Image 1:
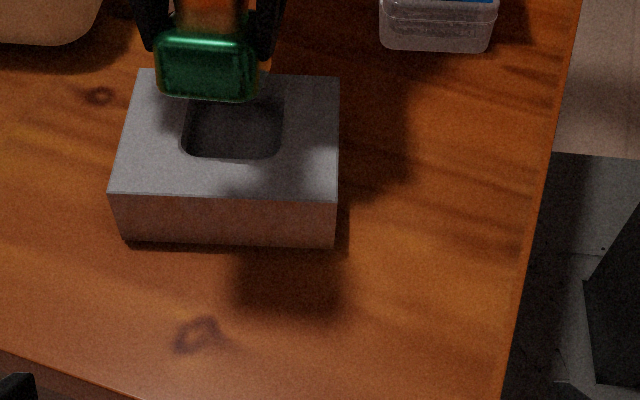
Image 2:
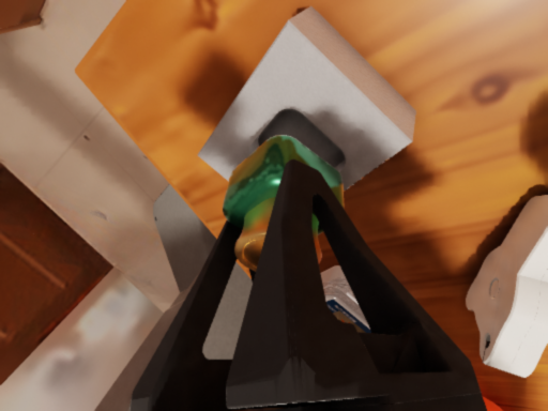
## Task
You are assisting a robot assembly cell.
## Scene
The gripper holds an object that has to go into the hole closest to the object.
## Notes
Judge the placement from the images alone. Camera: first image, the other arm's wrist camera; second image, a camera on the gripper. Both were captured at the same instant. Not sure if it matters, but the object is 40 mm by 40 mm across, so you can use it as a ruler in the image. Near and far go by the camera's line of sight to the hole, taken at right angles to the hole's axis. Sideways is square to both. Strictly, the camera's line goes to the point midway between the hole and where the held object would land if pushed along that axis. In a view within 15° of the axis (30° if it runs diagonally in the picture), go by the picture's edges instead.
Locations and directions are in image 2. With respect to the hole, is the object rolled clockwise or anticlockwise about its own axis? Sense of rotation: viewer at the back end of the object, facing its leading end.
Clockwise
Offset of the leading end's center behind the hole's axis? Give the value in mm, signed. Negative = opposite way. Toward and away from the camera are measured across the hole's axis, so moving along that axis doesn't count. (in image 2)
-5.5
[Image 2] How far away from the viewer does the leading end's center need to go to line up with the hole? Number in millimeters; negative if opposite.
5.5
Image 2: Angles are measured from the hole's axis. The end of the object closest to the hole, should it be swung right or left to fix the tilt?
It should be swung right.
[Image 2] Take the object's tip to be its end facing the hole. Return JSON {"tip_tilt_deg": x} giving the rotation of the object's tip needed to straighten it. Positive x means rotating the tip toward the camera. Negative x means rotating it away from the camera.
{"tip_tilt_deg": -4}
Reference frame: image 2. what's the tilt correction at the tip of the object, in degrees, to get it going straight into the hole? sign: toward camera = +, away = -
-4°
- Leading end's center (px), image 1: (216, 80)
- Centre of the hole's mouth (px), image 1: (234, 121)
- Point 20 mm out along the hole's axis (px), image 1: (230, 86)
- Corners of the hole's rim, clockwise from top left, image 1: (191, 84), (285, 88), (279, 160), (177, 156)
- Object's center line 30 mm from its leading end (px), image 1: (212, 6)
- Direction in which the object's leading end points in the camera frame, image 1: [-0.04, 0.82, 0.57]
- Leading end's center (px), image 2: (285, 176)
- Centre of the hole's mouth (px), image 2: (294, 157)
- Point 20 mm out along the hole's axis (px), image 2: (281, 179)
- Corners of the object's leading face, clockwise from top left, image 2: (224, 176), (281, 125), (349, 177), (288, 214)
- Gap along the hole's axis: 23.4 mm
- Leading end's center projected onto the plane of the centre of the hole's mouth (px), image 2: (301, 150)
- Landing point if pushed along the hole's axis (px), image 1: (220, 120)
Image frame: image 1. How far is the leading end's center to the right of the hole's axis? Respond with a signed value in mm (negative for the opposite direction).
-5.5
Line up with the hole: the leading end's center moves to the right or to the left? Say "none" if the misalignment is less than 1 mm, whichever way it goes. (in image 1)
Right
